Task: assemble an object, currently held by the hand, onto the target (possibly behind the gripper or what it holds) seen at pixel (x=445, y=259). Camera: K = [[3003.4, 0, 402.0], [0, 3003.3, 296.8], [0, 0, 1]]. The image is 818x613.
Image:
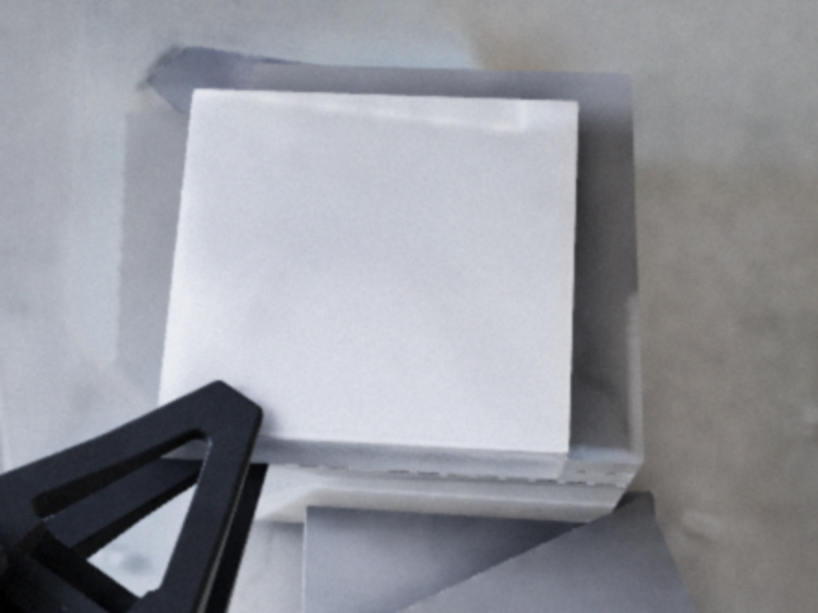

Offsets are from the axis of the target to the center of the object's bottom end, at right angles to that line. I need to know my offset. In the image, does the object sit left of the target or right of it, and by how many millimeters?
Left of it, 17.4 mm
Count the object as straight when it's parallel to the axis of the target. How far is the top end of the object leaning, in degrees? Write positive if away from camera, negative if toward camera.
+11.4°
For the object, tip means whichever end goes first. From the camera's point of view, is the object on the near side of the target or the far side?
The near side.
